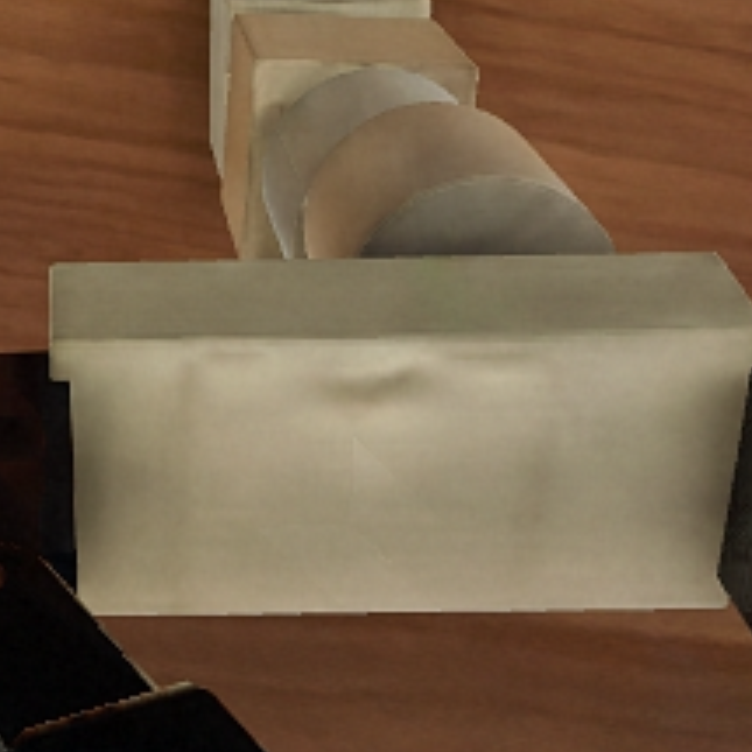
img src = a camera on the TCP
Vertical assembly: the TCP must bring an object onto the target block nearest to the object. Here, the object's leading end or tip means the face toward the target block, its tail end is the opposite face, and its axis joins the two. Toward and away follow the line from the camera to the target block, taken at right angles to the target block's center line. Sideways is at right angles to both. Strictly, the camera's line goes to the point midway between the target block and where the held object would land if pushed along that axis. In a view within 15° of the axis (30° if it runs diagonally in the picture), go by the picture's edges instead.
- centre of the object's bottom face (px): (373, 391)
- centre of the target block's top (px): (483, 314)
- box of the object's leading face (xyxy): [48, 248, 719, 523]
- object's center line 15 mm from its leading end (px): (400, 479)
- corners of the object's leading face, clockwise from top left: (48, 260), (719, 248), (679, 515), (55, 523)
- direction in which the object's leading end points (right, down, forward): [0.02, -0.44, 0.90]
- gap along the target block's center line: 14 mm
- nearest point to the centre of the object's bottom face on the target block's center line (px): (517, 368)
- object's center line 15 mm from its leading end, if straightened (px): (402, 460)
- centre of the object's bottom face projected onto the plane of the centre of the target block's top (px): (350, 336)

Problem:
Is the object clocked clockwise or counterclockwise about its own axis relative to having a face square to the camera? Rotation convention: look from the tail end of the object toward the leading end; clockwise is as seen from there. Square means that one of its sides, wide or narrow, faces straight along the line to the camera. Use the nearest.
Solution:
clockwise

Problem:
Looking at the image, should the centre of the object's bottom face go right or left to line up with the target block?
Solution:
right

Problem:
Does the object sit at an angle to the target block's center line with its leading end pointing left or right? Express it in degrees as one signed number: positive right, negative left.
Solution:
3.6

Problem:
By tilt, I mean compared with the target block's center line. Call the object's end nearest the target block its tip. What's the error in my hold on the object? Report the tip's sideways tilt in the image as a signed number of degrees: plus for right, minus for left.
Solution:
3.6°

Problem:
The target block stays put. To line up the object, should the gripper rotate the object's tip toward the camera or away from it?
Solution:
Rotate the tip 5.9° away from the camera.

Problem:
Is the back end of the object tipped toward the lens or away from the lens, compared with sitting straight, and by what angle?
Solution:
Away from the lens, 5.9°
